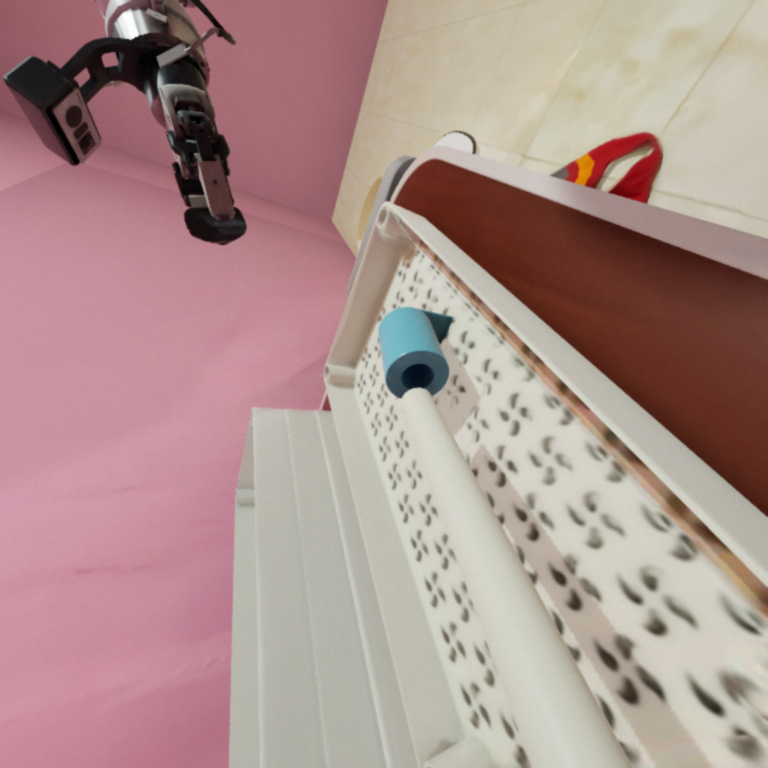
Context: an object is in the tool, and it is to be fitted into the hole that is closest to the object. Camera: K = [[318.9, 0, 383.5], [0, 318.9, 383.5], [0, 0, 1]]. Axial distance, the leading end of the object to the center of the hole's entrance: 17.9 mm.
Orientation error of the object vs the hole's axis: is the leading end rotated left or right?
Left

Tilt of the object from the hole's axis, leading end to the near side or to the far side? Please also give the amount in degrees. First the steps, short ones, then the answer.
If it were straight, the object would be seen about 44° from end-on
It's seen about 36° from end-on
Its tail end leans 44 - 36 = 8° to the near side, so its leading end points to the far side
Final answer: 8° to the far side
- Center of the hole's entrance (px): (417, 377)
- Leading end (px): (416, 401)
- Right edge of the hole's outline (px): (433, 373)
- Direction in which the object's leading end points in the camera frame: [-0.15, -0.49, 0.86]
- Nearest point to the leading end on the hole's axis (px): (423, 400)
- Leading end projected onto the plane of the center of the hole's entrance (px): (410, 378)
